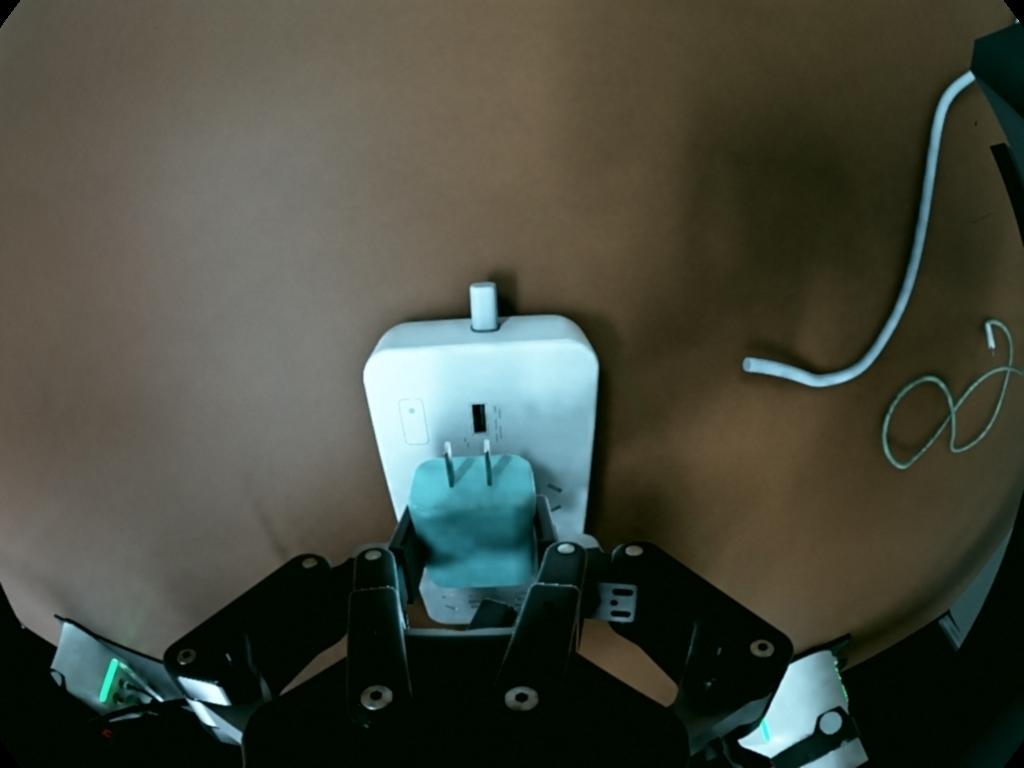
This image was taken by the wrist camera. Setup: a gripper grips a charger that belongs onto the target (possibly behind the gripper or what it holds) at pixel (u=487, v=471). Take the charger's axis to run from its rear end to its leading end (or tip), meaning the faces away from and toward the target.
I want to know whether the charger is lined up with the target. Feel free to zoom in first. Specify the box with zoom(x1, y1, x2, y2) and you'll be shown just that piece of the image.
zoom(300, 200, 750, 650)
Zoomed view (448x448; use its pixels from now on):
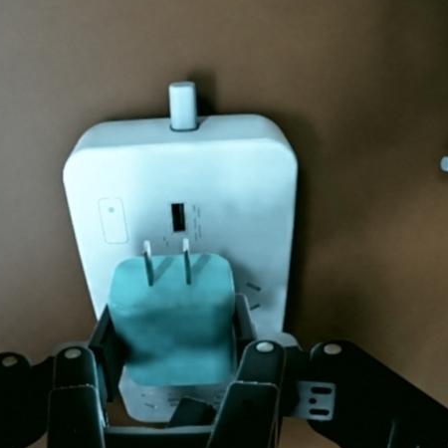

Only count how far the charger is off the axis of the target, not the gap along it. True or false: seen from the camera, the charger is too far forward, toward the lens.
False

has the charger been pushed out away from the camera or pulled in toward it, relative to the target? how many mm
pushed out away from the camera, 3 mm

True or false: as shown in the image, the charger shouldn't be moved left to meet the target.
True

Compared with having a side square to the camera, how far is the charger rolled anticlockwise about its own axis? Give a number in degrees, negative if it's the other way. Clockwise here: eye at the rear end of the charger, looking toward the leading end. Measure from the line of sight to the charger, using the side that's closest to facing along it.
+5.9

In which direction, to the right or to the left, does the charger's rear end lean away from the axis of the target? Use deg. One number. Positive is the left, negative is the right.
+0.3

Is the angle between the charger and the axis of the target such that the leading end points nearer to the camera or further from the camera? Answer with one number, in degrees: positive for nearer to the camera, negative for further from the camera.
+0.4

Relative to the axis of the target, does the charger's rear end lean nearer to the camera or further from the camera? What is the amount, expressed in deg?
0.4° further
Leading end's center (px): (176, 295)
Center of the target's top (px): (186, 270)
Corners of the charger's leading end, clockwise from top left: (124, 255), (218, 250), (221, 329), (140, 333)
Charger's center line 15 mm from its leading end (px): (175, 323)
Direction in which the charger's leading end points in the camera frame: [-0.05, -0.47, 0.88]
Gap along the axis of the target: 12 mm
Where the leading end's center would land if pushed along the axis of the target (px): (176, 276)
